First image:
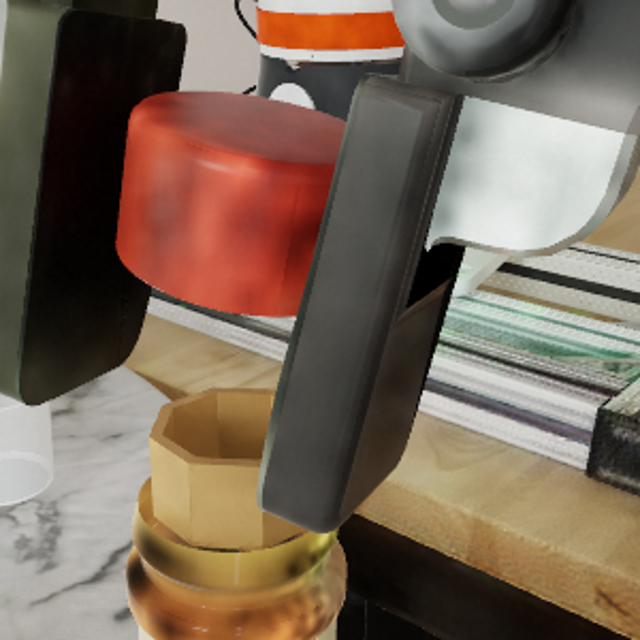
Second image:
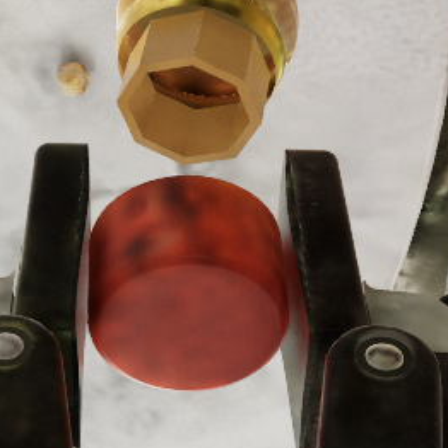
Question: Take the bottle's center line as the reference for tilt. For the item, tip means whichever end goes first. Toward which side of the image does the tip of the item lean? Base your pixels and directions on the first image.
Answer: Left

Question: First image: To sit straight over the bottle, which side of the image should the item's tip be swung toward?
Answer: Right

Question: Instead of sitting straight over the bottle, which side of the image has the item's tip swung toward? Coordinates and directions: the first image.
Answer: Left

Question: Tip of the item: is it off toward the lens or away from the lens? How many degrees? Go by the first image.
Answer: Away from the lens, 4°

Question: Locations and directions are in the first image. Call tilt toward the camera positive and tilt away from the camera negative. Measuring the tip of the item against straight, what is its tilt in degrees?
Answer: -4°

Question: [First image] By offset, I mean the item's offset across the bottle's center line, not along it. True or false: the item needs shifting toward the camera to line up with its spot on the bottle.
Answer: False

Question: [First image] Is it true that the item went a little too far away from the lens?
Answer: No

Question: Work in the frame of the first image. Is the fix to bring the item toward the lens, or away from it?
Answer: Away from the lens, 5.0 mm.
